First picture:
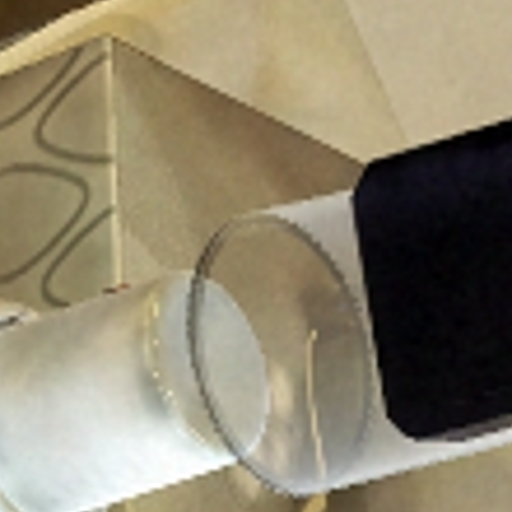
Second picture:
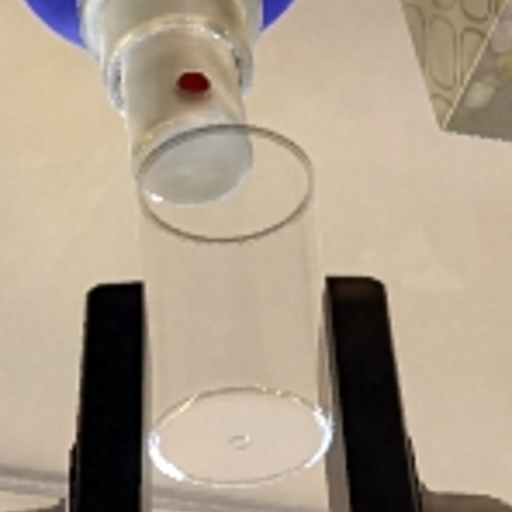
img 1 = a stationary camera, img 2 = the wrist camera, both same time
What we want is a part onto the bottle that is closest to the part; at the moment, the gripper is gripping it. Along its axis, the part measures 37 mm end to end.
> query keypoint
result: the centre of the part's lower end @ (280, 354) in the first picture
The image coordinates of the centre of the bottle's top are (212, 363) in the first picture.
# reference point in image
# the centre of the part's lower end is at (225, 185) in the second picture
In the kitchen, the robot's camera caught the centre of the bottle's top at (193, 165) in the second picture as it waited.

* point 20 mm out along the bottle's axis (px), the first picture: (413, 290)
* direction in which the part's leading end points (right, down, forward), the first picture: [-0.73, 0.19, 0.66]
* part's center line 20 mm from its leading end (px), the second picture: (232, 314)
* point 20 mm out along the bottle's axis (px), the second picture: (206, 279)
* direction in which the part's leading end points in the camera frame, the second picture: [-0.07, -0.71, 0.71]
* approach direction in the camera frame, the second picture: [-0.13, -0.63, 0.77]
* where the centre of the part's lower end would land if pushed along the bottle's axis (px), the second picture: (222, 165)
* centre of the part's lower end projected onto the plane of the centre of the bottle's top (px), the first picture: (241, 367)
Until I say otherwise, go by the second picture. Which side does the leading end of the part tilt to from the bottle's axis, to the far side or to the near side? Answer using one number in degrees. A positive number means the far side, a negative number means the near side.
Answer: -5.2
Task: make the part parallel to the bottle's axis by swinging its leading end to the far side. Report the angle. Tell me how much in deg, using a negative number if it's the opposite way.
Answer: +5.2
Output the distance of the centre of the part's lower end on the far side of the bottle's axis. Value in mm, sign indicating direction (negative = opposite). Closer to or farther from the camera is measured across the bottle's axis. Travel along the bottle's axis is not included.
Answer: +0.6
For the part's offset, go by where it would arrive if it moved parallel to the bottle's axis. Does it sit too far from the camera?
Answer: Yes.
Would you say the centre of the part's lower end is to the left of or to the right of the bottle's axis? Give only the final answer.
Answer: right
